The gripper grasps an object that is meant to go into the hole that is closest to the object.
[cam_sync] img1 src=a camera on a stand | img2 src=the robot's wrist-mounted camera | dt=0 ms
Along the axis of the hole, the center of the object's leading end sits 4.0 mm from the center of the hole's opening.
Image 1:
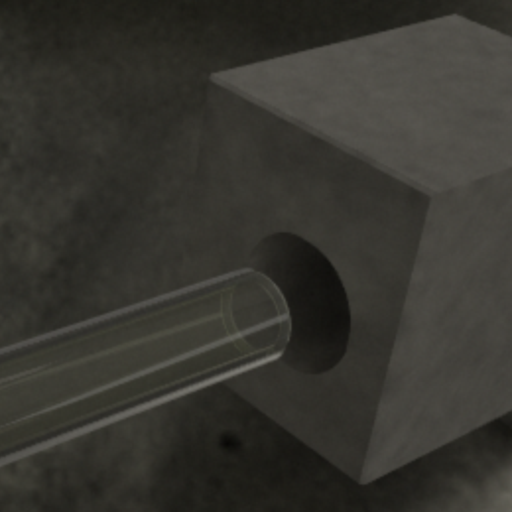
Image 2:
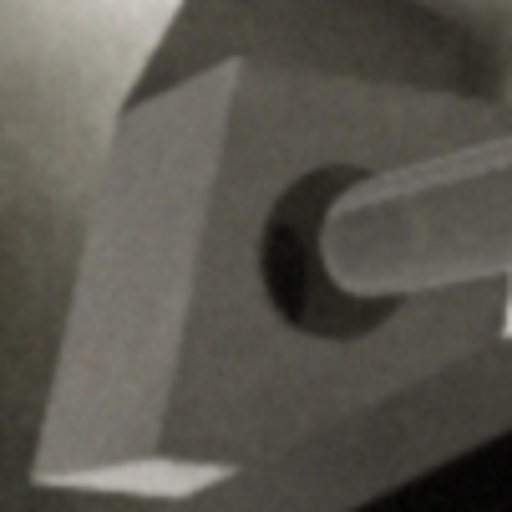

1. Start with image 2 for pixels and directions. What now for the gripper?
It's lined up and straight, so guide it straight in.
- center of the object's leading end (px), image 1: (258, 314)
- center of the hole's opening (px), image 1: (295, 303)
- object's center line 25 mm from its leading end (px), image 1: (73, 380)
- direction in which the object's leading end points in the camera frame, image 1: [0.80, -0.26, 0.54]
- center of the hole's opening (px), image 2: (340, 251)
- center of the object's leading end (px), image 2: (371, 239)
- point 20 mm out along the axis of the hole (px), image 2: (416, 227)
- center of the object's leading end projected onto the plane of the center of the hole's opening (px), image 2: (357, 243)
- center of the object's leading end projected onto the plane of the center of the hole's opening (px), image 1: (284, 304)
